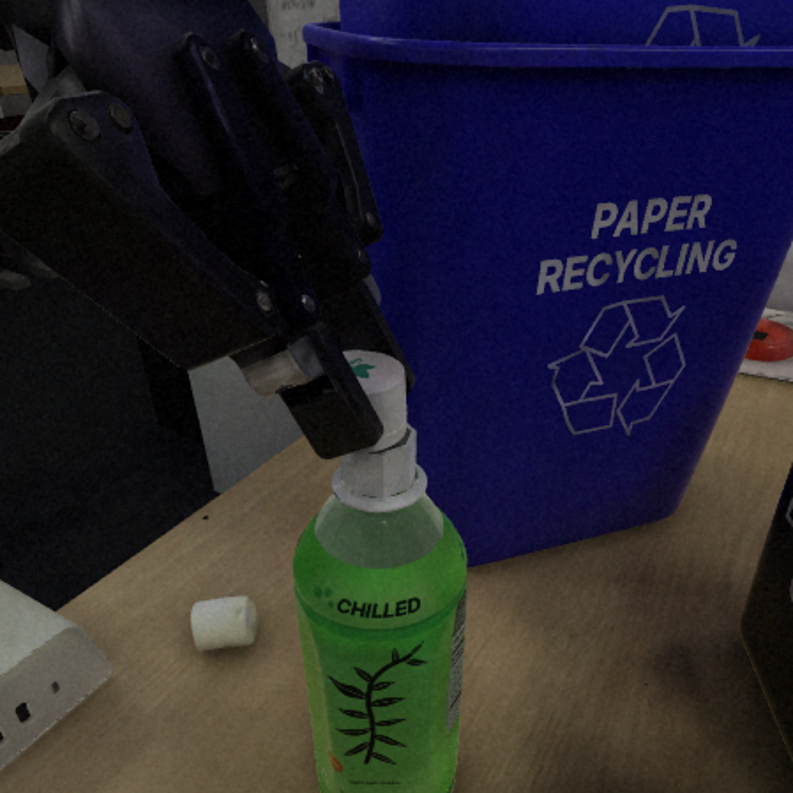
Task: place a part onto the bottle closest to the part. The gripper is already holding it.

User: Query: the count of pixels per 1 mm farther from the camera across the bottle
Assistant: 1.6
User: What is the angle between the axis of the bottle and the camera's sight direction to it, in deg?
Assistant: 58
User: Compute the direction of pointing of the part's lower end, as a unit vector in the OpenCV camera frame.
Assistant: [-0.02, 0.82, 0.57]
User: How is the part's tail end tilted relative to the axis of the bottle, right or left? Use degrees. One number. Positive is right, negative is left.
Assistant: 0
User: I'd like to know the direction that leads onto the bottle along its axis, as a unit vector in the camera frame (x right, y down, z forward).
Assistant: [-0.03, 0.82, 0.57]
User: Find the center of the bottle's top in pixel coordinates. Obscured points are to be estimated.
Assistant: [377, 433]
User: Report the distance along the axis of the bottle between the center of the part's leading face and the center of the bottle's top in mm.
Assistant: 2.2 mm
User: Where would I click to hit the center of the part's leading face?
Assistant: [359, 428]
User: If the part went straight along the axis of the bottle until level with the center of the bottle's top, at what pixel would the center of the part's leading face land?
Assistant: [360, 434]
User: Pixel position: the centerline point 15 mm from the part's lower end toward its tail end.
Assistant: [357, 386]
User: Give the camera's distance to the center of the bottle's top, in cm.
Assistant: 21.9 cm
